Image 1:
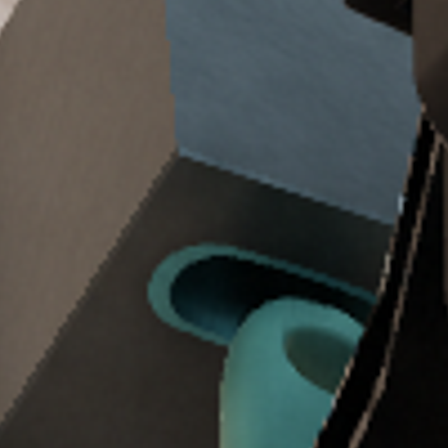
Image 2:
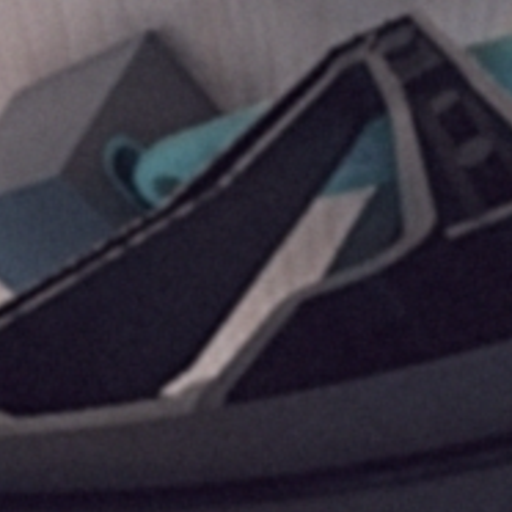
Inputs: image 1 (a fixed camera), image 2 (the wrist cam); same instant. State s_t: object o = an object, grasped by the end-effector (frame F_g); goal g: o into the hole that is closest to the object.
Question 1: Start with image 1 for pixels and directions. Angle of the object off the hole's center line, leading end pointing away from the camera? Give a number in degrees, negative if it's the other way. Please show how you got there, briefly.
If it were straight, the object would be seen about 42° from end-on
It's seen about 40° from end-on
Its tail end leans 42 - 40 = 2° closer to the camera, so its leading end points farther from the camera
Final answer: +2
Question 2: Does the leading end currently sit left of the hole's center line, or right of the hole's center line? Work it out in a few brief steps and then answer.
Leading end at [306, 317], hole at [278, 312]
Gap along the axis ≈ 2.0 mm
Pushed straight in, it lands at [304, 299]
Its miss has a component of 27.1 px right
Scale that way ≈ 13.28 px/mm
Offset = 27.1 / 13.28 = 2.0 mm
Final answer: right
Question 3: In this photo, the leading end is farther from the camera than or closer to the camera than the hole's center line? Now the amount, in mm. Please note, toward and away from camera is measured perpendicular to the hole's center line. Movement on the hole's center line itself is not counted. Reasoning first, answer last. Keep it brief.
Image 1: leading end at [306, 317], hole at [278, 312]
Image 2: leading end at [147, 188], hole at [148, 186]
Let g be the gap along the axis, d the offset away from image 1's camera, and s the offset to the right in image 1
s ≈ 2.0 mm
In image 1 it looks 0.6 mm out along the axis: 0.67 g + 0.74 d = 0.6
In image 2 it looks 0.2 mm across the axis (down is positive): -0.93 d - 0.37 s = 0.2
Solving: g = 2.0 mm, d = -1.0 mm
Final answer: closer, 1.0 mm
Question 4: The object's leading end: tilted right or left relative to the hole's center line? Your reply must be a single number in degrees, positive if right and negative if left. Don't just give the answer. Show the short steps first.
Leading end at [306, 317]
10 mm back along its center line: [316, 403]
If it were straight, that would be at [315, 406]
The difference has a component of 0.8 px right
At about 13.54 px/mm, that's 0.8 / 13.54 = 0.1 mm
Its tail end leans asin(0.1 / 10) = 1° that way, so its leading end points left
Final answer: -1
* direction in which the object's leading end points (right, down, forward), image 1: [0.02, -0.69, 0.73]
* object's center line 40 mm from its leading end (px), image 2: [347, 136]
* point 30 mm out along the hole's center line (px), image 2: [287, 145]
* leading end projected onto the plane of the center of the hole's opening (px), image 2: [139, 190]
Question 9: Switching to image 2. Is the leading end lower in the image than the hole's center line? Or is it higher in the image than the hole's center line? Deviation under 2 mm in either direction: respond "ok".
ok
